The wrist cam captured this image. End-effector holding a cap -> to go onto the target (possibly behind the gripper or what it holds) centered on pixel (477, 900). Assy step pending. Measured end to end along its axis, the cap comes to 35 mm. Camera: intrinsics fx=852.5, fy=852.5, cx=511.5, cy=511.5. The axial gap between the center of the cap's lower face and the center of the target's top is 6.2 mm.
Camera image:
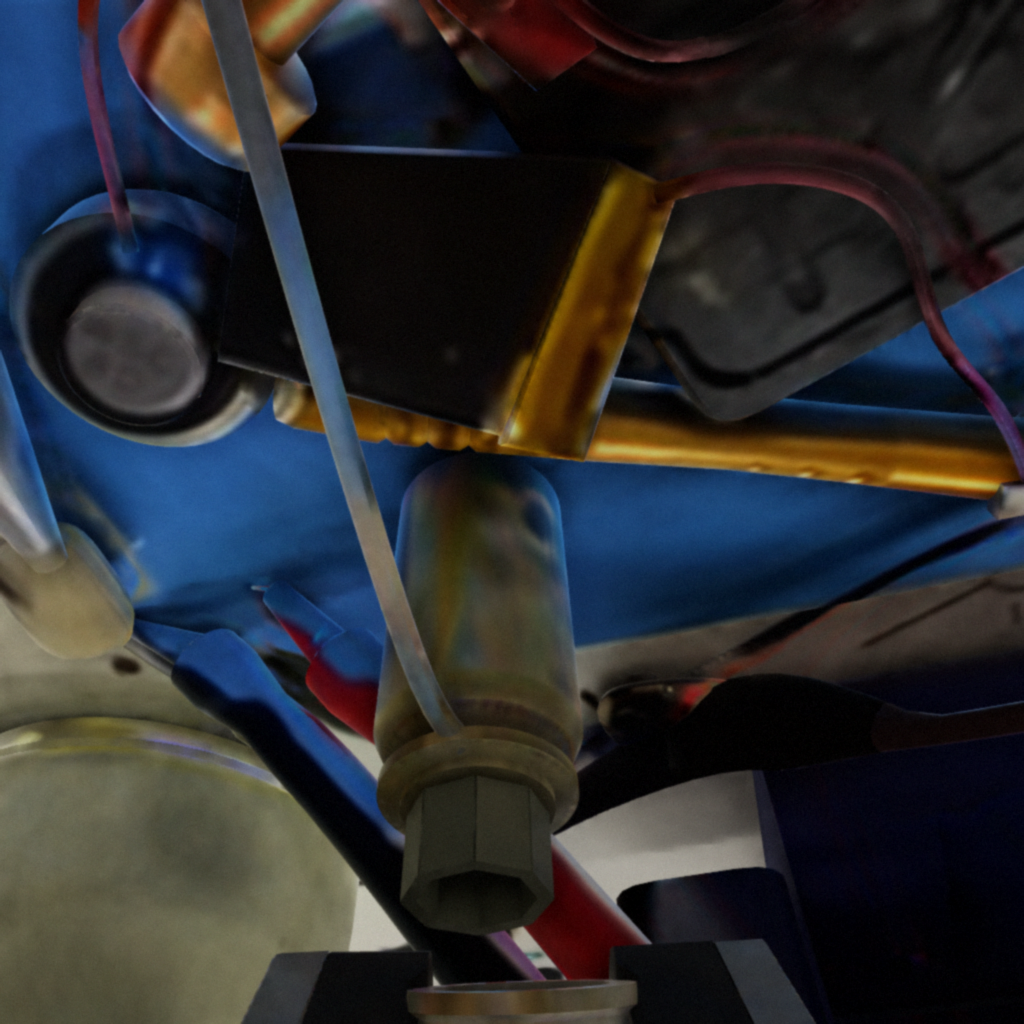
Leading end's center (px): [521, 985]
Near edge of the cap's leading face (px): [525, 991]
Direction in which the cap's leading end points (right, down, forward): [-0.03, -0.89, 0.45]
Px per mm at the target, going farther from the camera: 5.4
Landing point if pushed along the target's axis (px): [519, 913]
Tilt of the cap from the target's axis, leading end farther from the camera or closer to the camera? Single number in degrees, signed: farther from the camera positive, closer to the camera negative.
-24
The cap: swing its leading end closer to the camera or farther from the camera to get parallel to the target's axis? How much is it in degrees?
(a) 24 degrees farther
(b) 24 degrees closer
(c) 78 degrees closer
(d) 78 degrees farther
a
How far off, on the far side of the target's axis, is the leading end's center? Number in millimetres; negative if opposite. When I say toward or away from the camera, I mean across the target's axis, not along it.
3
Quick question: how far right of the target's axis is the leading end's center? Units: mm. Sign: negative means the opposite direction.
4
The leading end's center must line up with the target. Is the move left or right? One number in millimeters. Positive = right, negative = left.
-4
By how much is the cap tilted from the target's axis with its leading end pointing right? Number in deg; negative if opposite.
-1
